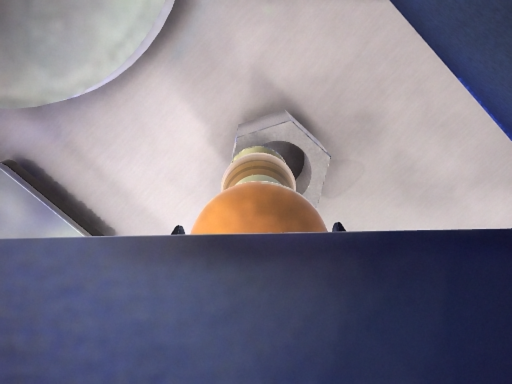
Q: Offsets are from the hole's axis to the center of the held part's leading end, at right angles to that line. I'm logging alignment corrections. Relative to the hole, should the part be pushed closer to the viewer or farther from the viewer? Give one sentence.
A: It should be pushed farther from the viewer.
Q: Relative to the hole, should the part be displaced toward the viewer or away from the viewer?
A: Away from the viewer
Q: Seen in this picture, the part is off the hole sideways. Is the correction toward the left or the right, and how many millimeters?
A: Toward the right, 10 mm
